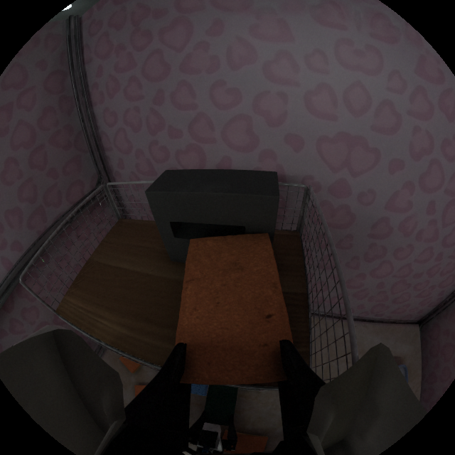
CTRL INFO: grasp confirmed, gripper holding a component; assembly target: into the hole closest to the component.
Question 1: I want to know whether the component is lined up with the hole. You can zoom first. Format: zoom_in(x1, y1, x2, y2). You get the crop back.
zoom_in(100, 210, 330, 440)
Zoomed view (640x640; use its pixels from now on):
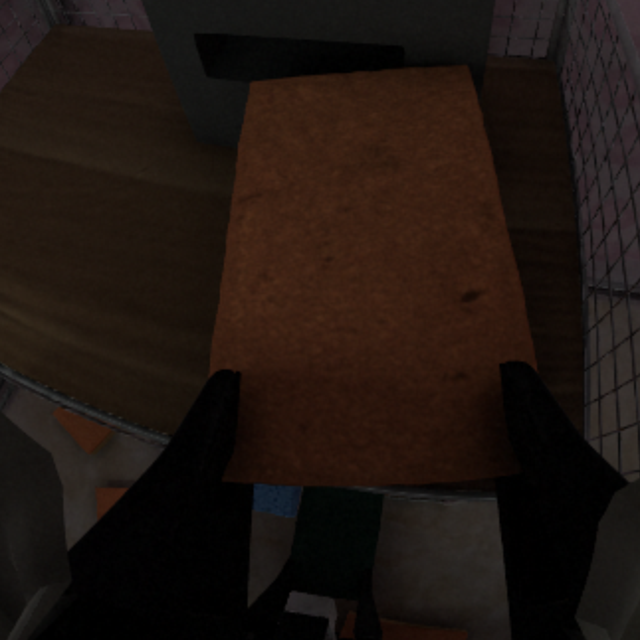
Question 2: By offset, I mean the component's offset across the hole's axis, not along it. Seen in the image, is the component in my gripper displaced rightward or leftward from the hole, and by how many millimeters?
Rightward, 21.8 mm
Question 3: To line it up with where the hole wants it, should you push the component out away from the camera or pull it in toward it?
Push out
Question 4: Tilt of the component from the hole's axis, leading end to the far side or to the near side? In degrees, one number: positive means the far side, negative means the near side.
4
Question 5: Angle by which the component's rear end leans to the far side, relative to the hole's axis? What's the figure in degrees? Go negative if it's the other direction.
-4
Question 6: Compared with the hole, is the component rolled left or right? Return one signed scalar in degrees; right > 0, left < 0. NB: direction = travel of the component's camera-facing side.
-1
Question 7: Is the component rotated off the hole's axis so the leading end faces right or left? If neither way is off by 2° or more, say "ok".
left
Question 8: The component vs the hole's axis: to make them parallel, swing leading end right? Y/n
yes
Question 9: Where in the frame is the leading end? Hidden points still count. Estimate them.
(359, 89)
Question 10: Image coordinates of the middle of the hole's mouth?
(296, 65)
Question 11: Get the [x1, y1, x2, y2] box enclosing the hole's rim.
[191, 30, 404, 98]
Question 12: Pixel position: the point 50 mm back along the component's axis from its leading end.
(364, 228)
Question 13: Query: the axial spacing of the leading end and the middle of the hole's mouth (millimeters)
7.5 mm
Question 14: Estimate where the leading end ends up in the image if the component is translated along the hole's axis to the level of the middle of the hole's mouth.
(363, 72)
